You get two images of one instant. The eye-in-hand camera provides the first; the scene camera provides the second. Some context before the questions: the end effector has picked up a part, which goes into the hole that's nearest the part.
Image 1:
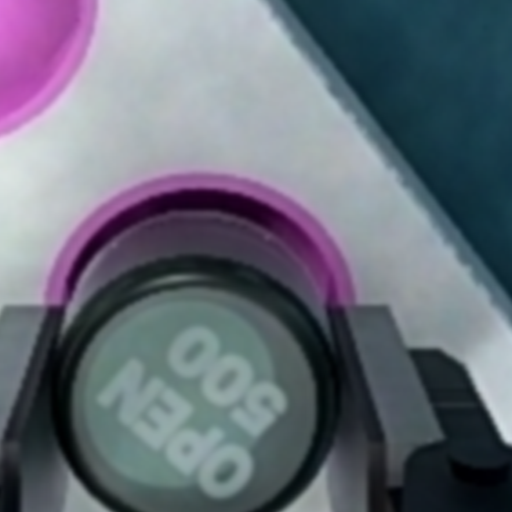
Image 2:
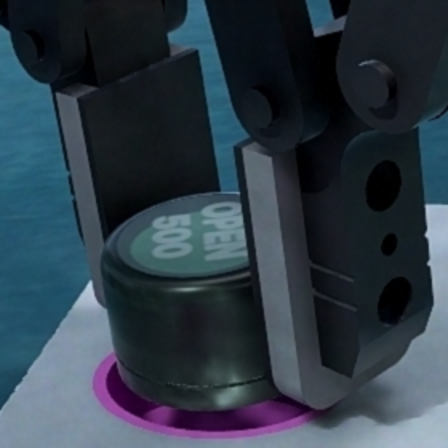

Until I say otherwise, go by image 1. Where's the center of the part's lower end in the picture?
(197, 337)
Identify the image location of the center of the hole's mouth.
(199, 319)
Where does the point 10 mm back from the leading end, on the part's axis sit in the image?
(196, 371)
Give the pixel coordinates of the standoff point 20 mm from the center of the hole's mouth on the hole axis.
(204, 413)
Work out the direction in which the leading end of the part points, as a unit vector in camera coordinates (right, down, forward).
[0.02, -0.09, 1.00]
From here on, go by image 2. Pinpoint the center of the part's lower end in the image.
(221, 352)
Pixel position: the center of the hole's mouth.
(219, 376)
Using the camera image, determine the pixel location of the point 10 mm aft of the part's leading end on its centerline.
(211, 290)
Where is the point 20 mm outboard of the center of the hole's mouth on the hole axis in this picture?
(211, 244)
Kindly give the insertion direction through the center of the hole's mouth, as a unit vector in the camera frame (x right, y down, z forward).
[0.10, 0.97, 0.23]
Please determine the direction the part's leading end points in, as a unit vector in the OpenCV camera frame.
[0.19, 0.93, 0.32]
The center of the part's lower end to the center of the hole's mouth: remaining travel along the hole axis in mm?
4 mm
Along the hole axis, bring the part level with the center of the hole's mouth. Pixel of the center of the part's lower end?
(222, 376)
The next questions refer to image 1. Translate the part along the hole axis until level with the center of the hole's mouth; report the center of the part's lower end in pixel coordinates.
(196, 321)
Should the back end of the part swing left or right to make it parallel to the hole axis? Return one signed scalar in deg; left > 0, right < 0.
-1
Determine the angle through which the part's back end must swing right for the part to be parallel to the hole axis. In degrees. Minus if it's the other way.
1
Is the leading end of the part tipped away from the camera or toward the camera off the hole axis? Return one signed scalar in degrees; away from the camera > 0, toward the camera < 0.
8
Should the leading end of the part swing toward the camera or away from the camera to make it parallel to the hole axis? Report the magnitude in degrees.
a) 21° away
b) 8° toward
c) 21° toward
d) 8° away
b
